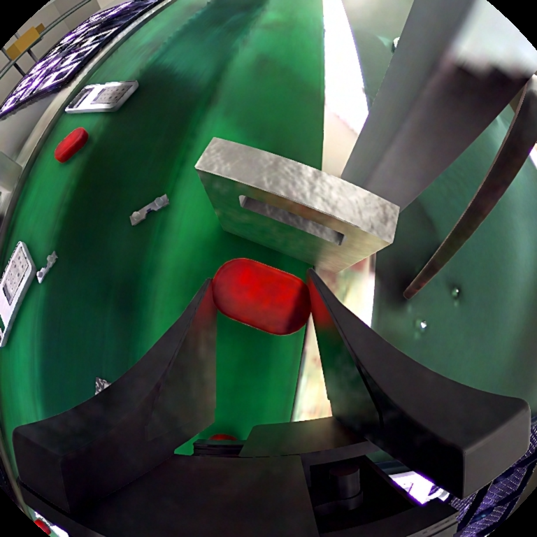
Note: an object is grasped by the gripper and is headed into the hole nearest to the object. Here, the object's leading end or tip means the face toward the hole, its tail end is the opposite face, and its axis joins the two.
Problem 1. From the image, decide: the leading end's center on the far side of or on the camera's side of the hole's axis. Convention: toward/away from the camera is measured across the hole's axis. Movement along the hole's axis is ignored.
Far side
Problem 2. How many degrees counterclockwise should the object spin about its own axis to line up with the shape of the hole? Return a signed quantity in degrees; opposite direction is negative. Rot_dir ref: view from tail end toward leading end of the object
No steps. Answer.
-0.3
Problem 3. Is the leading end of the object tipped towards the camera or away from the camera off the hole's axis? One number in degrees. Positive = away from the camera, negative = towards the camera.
-0.1
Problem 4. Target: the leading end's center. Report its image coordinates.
[272, 268]
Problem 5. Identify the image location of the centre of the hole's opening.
[292, 220]
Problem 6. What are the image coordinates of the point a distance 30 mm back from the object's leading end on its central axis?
[253, 319]
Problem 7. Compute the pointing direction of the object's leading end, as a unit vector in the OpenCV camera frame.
[0.35, -0.92, 0.17]
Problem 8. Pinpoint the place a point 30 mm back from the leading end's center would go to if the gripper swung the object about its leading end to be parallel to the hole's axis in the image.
[251, 318]
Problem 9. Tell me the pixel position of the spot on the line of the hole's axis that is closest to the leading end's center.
[275, 262]
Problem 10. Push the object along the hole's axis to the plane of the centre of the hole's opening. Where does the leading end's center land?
[287, 230]
